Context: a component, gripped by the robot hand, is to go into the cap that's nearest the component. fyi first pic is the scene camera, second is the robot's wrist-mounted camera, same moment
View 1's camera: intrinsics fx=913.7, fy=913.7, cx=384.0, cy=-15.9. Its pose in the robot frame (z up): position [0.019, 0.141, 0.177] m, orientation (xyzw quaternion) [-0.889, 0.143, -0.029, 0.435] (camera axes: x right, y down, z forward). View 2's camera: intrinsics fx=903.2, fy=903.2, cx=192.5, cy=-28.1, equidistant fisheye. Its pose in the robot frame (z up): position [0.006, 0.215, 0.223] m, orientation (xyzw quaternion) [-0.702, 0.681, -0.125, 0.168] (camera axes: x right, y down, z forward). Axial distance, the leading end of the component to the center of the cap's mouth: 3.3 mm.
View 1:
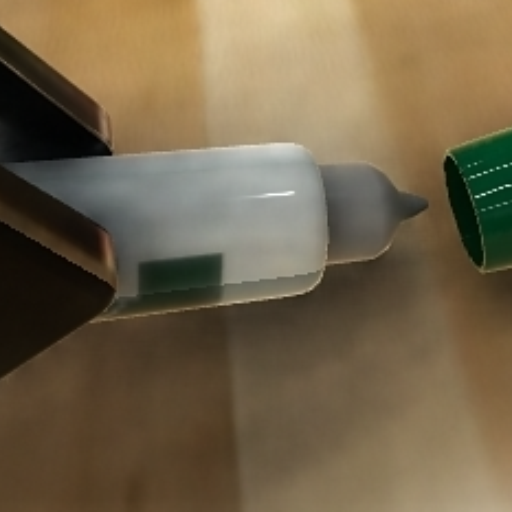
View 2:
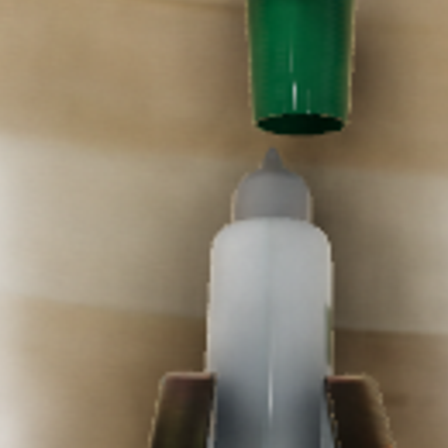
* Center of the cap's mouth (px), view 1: x=463, y=210
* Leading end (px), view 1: x=427, y=203
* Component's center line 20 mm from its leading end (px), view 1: x=270, y=219
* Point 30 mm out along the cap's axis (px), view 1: x=217, y=281
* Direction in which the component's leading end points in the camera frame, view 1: [0.94, -0.02, 0.33]
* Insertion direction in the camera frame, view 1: [0.96, -0.23, 0.17]
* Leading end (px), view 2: x=272, y=148
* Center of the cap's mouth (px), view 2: x=300, y=125
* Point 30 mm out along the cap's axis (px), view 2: x=297, y=318
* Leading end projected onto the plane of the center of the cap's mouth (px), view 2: x=272, y=128
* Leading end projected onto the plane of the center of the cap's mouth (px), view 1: x=451, y=196

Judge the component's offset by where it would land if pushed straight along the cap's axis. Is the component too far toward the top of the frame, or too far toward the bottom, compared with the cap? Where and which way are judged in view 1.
Too far toward the top

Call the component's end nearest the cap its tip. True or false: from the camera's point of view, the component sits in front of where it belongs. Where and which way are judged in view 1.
False

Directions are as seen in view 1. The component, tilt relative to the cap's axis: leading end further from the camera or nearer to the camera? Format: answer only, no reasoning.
Further

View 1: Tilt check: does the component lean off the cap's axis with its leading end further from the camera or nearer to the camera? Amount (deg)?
12.4° further

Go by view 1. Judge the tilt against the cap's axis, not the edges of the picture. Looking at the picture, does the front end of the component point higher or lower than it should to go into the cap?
lower

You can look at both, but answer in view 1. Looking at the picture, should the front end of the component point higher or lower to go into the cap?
higher

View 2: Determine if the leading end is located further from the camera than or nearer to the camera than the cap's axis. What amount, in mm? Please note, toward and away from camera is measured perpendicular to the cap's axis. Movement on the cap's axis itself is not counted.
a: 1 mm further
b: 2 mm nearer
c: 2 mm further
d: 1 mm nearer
c
